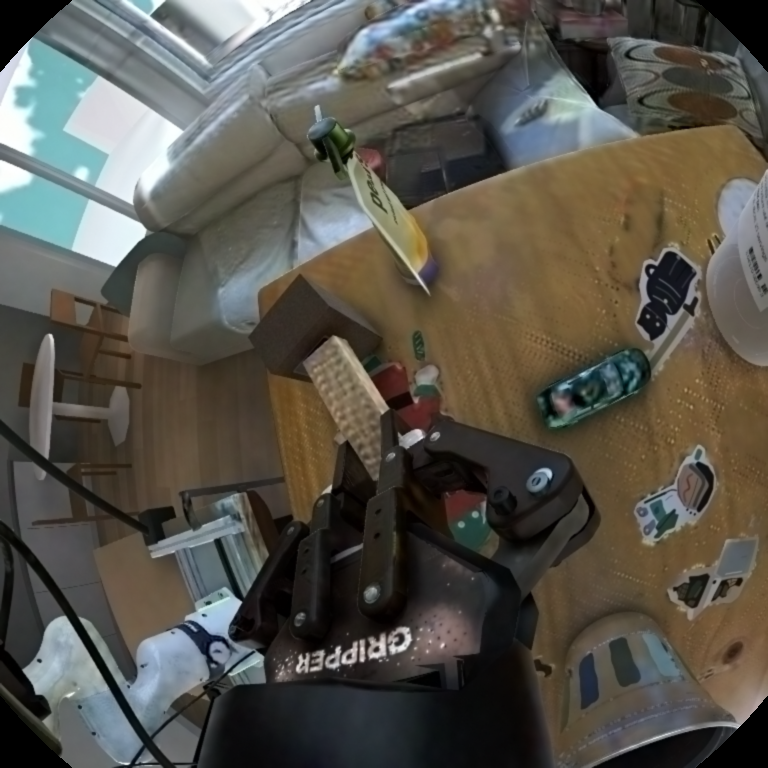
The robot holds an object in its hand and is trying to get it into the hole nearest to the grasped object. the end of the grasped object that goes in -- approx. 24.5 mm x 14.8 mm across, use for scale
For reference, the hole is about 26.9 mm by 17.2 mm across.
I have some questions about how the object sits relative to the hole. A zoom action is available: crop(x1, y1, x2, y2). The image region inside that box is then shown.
crop(190, 230, 440, 480)
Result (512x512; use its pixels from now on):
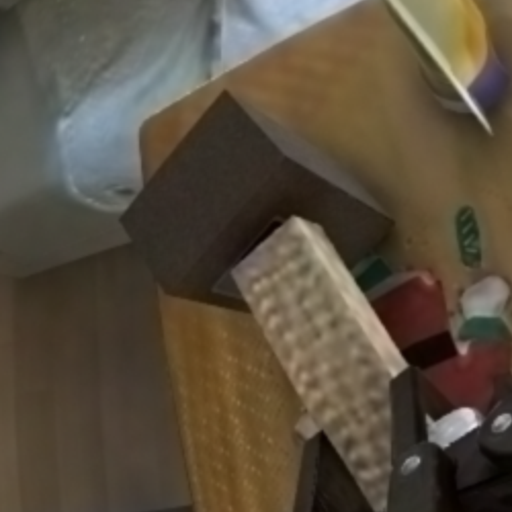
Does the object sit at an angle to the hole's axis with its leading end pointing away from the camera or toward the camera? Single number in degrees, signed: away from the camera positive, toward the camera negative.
-6
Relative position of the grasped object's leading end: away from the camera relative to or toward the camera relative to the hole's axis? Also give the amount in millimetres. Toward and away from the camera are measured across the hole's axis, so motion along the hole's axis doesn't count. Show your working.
Leading end at (274, 247), hole at (260, 260)
Gap along the axis ≈ 7.1 mm
Pushed straight in, it lands at (261, 230)
Its miss has a component of 23.2 px toward the camera
Scale that way ≈ 1.91 px/mm
Offset = 23.2 / 1.91 = 12.1 mm
=> toward, 12.1 mm
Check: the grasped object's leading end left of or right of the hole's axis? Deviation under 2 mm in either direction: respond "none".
right
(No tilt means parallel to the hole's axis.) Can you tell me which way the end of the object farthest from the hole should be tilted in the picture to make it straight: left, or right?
Right
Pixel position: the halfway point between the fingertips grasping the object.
(382, 430)
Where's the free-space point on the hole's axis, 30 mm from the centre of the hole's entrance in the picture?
(318, 334)
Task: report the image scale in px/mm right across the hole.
3.4
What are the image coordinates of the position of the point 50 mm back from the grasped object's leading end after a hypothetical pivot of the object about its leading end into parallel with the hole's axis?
(385, 384)
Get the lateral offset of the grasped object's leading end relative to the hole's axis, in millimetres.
13.2 mm
